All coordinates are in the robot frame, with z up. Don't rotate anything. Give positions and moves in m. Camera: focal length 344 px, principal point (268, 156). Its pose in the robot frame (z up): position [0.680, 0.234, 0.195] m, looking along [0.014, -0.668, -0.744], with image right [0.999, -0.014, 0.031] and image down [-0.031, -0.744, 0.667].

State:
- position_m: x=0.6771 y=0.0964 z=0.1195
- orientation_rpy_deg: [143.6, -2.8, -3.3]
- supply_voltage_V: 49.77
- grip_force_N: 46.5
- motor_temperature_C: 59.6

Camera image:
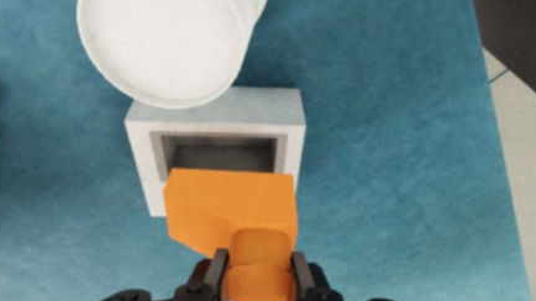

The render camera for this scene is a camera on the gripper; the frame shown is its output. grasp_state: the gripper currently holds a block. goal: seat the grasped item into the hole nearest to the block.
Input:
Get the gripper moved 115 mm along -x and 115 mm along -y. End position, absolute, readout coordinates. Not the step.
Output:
x=0.5621 y=-0.0186 z=0.1195
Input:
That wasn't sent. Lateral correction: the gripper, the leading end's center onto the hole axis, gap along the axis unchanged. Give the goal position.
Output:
x=0.6685 y=0.0975 z=0.1195
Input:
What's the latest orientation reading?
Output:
[143.6, -2.8, -3.3]
